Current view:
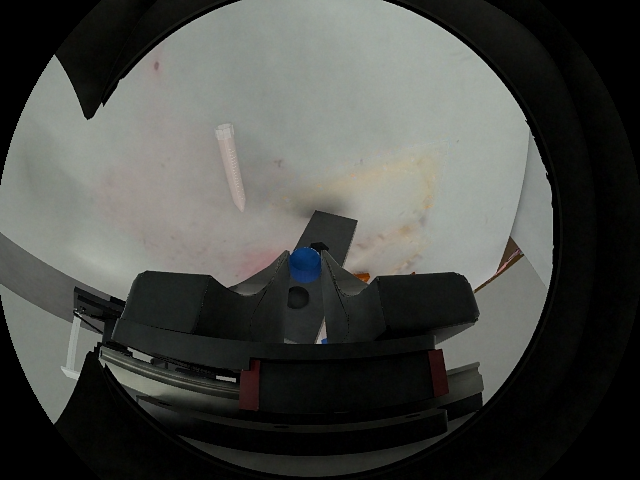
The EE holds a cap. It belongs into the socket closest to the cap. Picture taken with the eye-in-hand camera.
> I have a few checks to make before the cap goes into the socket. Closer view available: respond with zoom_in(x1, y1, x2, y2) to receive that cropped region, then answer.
zoom_in(260, 230, 360, 330)
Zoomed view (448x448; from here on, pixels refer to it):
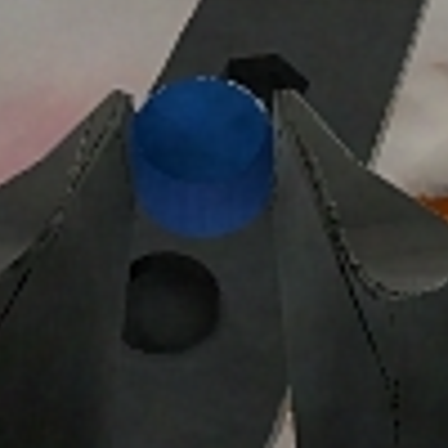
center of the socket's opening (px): (163, 302)

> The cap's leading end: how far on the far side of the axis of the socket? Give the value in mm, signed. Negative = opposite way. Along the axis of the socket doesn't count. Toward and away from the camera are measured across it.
-8

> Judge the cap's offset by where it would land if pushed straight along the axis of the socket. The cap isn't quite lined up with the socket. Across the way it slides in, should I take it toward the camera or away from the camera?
away
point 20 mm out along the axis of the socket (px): (154, 255)
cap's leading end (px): (204, 176)
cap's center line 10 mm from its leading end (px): (201, 138)
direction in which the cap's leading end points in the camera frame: [-0.01, 0.66, 0.75]
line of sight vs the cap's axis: 34°
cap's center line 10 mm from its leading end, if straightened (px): (200, 138)
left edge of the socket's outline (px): (106, 309)
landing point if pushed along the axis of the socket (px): (217, 330)
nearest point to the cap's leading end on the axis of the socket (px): (134, 143)
